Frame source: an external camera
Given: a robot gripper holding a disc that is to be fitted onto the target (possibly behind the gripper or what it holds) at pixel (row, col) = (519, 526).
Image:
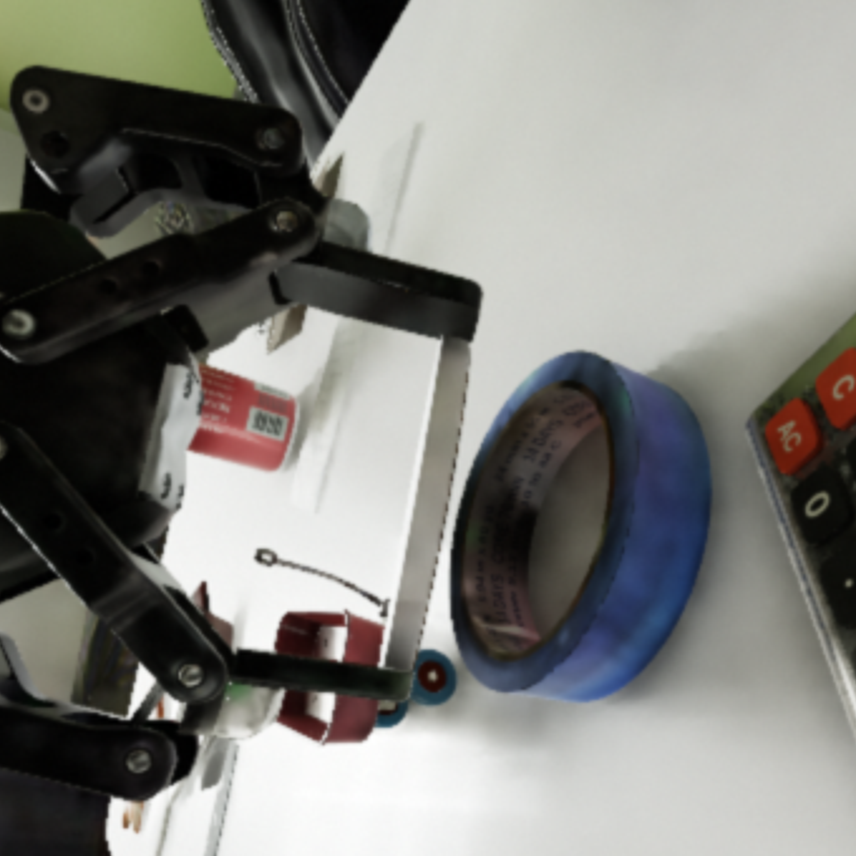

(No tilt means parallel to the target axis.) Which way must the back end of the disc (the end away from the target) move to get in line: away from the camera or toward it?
Toward it
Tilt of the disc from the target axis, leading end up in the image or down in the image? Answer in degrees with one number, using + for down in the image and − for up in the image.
-4.6
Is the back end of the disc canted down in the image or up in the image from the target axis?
down
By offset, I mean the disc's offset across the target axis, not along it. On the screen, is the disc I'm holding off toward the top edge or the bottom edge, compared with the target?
bottom
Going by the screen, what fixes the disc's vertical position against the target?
Bring it higher
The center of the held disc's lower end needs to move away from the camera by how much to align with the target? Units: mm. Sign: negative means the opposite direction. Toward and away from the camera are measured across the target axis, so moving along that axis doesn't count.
-14.2
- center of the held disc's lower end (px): (434, 521)
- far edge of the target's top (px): (458, 502)
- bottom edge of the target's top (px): (480, 685)
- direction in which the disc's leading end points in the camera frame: [0.96, 0.18, 0.20]
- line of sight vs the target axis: 61.0°
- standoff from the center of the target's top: 20.8 mm
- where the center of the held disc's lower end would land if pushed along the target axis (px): (497, 539)
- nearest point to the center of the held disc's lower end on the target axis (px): (461, 500)
